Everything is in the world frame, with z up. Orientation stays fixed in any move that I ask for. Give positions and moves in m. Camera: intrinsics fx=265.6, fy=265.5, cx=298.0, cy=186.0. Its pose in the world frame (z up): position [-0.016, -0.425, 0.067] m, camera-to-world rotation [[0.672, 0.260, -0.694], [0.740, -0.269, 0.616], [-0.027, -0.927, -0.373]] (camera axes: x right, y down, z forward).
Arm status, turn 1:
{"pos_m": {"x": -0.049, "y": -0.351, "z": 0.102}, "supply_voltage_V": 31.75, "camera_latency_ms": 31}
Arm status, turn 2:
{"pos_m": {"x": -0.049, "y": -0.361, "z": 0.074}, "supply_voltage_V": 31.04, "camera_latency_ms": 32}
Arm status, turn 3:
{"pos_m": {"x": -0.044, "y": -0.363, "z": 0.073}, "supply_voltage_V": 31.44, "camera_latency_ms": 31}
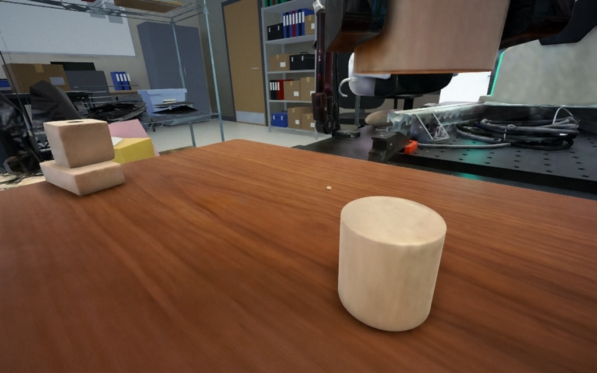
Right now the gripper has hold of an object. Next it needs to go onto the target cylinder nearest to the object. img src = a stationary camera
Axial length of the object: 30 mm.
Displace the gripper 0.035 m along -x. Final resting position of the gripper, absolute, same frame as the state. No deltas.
{"x": -0.079, "y": -0.363, "z": 0.073}

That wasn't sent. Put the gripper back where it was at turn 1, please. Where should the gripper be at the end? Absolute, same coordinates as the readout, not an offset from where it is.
{"x": -0.049, "y": -0.351, "z": 0.102}
